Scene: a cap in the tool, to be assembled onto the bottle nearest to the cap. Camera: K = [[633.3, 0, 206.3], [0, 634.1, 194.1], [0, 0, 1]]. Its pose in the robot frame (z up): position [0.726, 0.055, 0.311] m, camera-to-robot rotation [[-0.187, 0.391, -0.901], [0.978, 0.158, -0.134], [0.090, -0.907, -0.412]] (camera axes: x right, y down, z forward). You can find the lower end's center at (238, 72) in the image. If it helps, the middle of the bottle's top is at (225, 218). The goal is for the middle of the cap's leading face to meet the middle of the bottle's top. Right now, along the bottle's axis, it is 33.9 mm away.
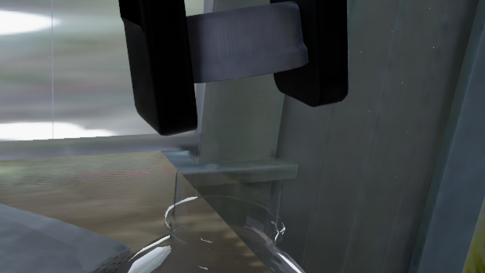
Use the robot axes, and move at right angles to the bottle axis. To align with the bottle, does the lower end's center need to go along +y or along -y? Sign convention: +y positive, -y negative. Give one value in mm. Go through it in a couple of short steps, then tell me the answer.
Move right ≈ 0.8 mm, along [-0.11, 0.99, 0.00]
Move farther from the camera ≈ 2.0 mm, along [-0.99, -0.11, 0.00]
y: 0.8 × 0.99 + 2.0 × -0.11 = 0.6 mm
So: 0.6

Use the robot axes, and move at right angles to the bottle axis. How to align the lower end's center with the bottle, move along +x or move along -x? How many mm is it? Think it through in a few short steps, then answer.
Move right ≈ 0.8 mm, along [-0.11, 0.99, 0.00]
Move farther from the camera ≈ 2.0 mm, along [-0.99, -0.11, 0.00]
x: 0.8 × -0.11 + 2.0 × -0.99 = -2.1 mm
So: -x, 2.1 mm

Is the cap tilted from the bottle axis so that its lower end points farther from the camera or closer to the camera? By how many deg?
closer, 8°

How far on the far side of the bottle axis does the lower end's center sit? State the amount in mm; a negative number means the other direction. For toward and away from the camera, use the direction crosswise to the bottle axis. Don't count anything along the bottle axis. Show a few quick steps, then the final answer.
Lower end at (238, 72), bottle at (225, 218)
Gap along the axis ≈ 33.9 mm
Pushed straight on, it lands at (221, 221)
Its miss has a component of 3.9 px closer to the camera
Scale that way ≈ 1.98 px/mm
Offset = 3.9 / 1.98 = 2.0 mm
So: -2.0

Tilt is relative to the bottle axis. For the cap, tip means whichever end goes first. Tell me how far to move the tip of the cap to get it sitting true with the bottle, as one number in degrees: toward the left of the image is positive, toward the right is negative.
14°

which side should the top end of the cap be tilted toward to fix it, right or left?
right

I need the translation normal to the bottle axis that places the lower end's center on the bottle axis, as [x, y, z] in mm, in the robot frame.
[-2.1, 0.6, 0.0]

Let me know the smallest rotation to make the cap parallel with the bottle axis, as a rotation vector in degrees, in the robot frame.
[-15, 6, 0]

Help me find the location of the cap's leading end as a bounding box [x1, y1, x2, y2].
[168, 61, 308, 84]

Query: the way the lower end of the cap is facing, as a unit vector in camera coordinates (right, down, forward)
[0.14, 0.95, 0.26]

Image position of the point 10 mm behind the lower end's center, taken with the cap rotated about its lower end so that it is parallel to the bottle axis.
(243, 21)
